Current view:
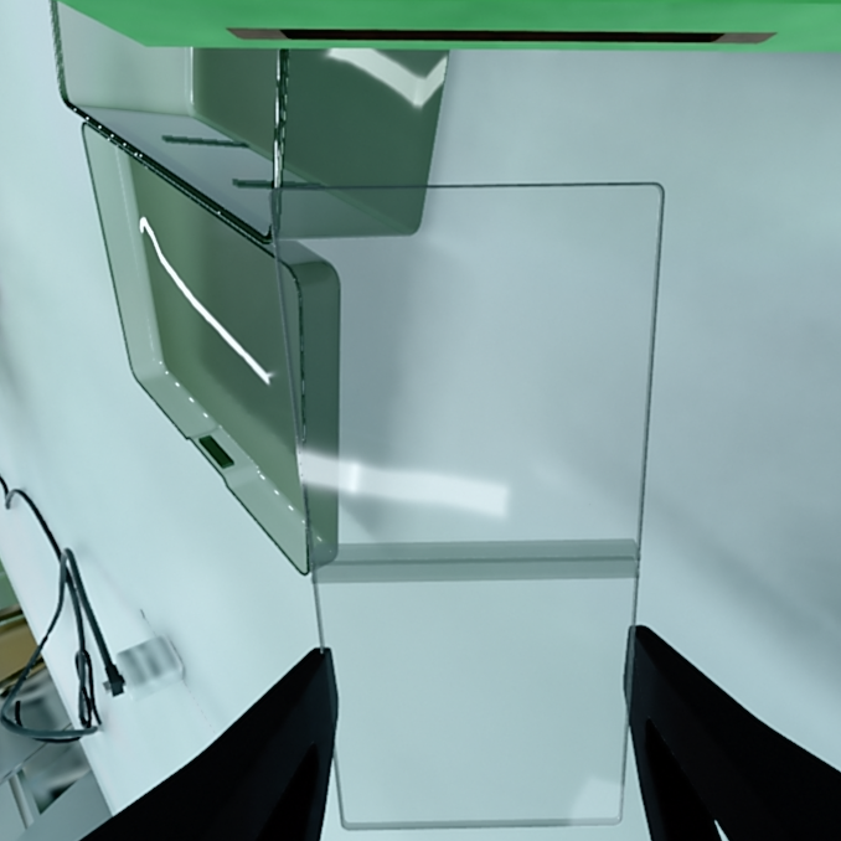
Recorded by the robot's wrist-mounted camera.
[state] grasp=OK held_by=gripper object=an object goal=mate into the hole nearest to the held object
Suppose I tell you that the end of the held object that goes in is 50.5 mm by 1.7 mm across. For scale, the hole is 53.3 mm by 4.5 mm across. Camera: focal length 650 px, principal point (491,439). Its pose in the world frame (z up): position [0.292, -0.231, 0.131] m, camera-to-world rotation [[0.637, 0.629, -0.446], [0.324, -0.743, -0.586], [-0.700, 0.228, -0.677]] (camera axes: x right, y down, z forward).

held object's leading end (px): (466,184)
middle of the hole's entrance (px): (503,36)
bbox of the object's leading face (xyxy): [265, 181, 666, 187]
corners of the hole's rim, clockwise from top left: (280,29), (726,33), (713,42), (290,39)
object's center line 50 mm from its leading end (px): (475,537)
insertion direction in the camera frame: [0.00, -0.95, -0.32]
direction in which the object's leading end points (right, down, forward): [-0.01, -0.95, -0.32]
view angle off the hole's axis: 77°
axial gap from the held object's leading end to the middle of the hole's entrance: 17 mm
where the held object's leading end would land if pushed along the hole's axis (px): (465,30)
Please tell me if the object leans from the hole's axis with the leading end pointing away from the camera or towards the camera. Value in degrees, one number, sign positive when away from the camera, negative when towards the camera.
0
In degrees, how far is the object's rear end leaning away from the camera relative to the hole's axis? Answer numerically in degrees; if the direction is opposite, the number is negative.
0
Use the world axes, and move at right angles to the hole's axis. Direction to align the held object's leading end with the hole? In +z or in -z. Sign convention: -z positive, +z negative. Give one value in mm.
5
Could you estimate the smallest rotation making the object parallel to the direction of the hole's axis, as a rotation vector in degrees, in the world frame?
[-1, 0, -1]
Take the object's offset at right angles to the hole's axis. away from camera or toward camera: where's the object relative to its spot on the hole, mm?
toward camera, 2 mm
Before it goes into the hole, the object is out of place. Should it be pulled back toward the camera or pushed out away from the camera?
Pushed out
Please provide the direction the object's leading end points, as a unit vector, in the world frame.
[-0.46, 0.89, 0.01]
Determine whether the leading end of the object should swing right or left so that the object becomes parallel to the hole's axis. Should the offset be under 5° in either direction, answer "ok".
ok
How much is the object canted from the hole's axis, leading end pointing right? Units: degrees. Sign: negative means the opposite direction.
-1
